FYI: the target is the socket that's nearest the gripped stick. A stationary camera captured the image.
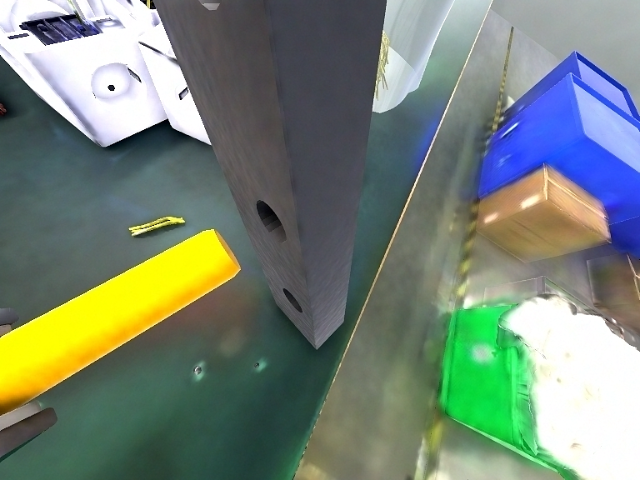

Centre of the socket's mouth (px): (271, 222)
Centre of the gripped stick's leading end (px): (227, 249)
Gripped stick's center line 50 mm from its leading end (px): (47, 351)
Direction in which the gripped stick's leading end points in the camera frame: [0.82, -0.51, 0.27]
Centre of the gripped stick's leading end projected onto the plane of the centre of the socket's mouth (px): (273, 222)
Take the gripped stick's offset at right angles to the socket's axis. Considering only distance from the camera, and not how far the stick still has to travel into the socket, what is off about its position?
It is too close to the camera
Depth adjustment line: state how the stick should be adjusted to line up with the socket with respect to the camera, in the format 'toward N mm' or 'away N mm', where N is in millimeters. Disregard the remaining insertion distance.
away 2.3 mm
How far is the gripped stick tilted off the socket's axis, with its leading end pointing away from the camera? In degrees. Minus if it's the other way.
-12
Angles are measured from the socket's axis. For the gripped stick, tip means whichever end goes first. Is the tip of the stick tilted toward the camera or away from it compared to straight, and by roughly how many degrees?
Toward the camera, 12°
